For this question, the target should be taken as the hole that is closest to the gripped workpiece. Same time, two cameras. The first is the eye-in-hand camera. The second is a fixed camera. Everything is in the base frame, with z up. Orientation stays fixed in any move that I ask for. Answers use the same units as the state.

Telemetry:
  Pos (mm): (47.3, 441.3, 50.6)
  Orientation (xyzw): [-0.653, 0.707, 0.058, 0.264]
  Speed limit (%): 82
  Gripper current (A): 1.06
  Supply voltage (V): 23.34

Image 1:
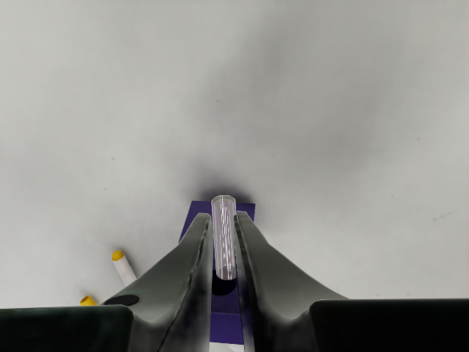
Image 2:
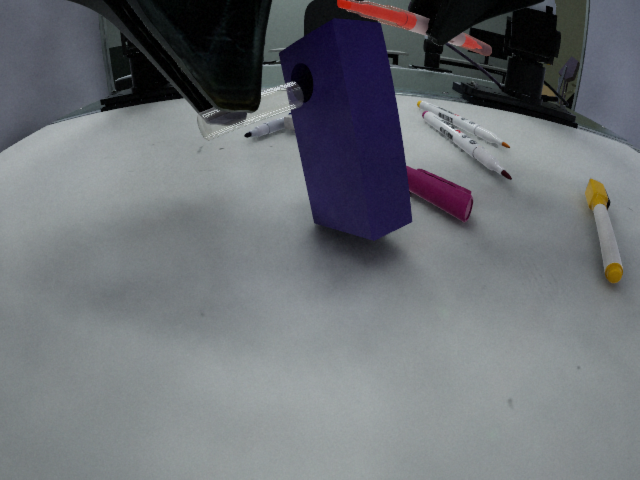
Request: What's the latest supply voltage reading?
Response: 23.34 V
